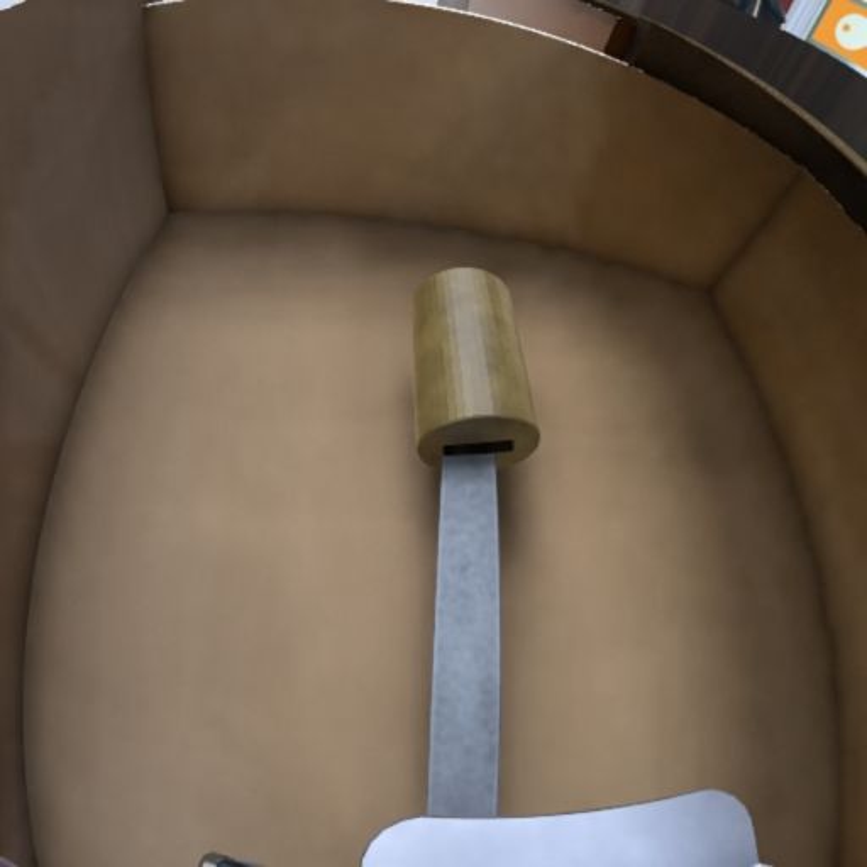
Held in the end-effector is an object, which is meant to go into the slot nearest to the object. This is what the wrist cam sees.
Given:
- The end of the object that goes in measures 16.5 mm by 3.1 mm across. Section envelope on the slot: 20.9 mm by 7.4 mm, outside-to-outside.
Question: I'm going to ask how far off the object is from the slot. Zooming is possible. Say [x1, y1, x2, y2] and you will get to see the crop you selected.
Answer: [390, 390, 650, 650]
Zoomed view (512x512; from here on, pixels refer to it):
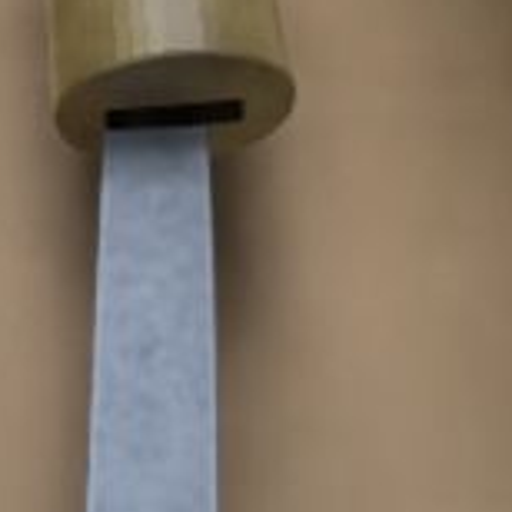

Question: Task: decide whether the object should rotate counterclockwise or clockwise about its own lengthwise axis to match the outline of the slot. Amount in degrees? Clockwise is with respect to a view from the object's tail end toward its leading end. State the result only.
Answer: 6 degrees clockwise

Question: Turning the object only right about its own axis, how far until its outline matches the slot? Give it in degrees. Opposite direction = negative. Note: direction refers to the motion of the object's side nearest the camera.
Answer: 6

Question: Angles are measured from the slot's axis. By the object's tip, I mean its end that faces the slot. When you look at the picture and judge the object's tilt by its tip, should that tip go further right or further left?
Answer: The tip should go further left.

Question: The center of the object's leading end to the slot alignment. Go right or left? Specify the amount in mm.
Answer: 3.2 mm right

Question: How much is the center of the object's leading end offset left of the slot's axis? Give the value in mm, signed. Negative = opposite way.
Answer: 3.2

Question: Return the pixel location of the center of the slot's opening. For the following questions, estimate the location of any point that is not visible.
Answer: [176, 116]

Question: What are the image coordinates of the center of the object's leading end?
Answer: [156, 131]

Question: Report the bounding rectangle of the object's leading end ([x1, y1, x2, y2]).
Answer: [102, 124, 209, 137]

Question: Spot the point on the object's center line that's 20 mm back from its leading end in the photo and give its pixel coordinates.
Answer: [155, 261]

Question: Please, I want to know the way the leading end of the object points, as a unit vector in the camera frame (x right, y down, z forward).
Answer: [0.03, -0.88, 0.48]

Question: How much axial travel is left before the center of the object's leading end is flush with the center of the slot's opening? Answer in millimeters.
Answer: 2.2 mm

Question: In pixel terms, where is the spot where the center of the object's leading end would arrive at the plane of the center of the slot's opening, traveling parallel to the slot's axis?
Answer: [154, 117]
